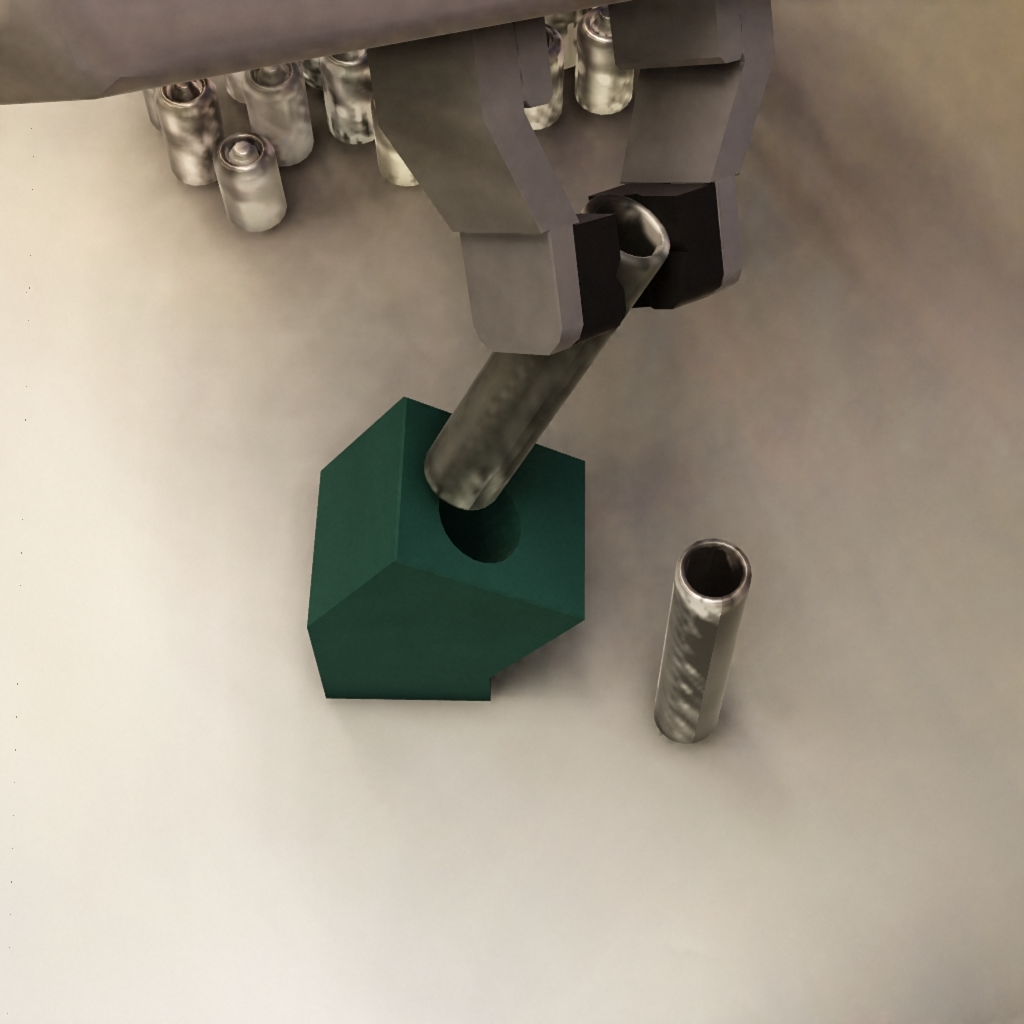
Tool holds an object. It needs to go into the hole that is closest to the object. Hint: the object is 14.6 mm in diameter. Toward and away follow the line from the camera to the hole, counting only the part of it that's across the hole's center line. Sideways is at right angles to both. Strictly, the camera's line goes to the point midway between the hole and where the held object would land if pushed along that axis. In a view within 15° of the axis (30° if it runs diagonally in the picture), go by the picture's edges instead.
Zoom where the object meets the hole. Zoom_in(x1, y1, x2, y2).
zoom_in(350, 330, 720, 700)
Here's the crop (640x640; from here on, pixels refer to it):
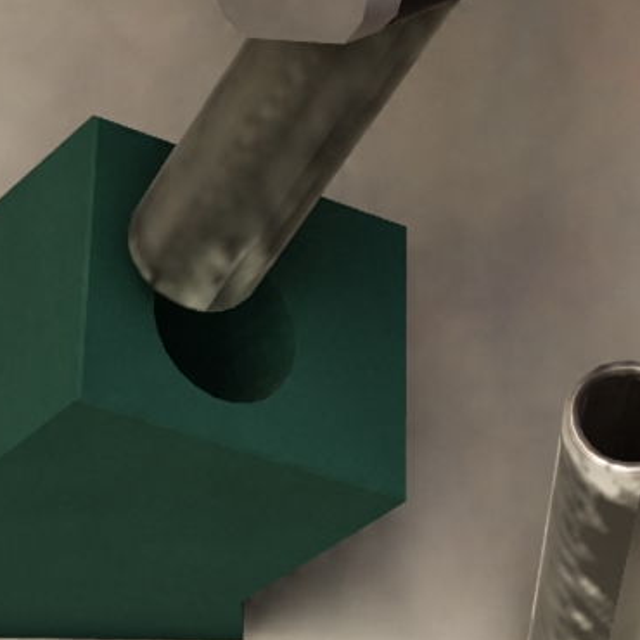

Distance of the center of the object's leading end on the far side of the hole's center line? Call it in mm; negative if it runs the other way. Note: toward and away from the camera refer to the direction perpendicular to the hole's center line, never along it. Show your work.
Leading end at [191, 255], hole at [225, 324]
Gap along the axis ≈ 2.8 mm
Pushed straight in, it lands at [176, 267]
Its miss has a component of 3.7 px toward the camera
Scale that way ≈ 7.43 px/mm
Offset = 3.7 / 7.43 = 0.5 mm
Answer: -0.5

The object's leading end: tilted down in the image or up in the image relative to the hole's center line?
Down

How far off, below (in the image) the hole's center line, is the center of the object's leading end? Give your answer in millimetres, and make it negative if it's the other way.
-7.7

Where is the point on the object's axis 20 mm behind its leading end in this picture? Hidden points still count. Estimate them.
[272, 134]

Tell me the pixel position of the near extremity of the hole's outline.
[174, 365]

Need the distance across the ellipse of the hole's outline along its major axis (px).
168

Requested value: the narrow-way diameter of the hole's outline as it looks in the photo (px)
127

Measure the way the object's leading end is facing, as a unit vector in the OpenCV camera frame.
[-0.41, 0.57, 0.71]

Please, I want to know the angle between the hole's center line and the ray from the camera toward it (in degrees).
41
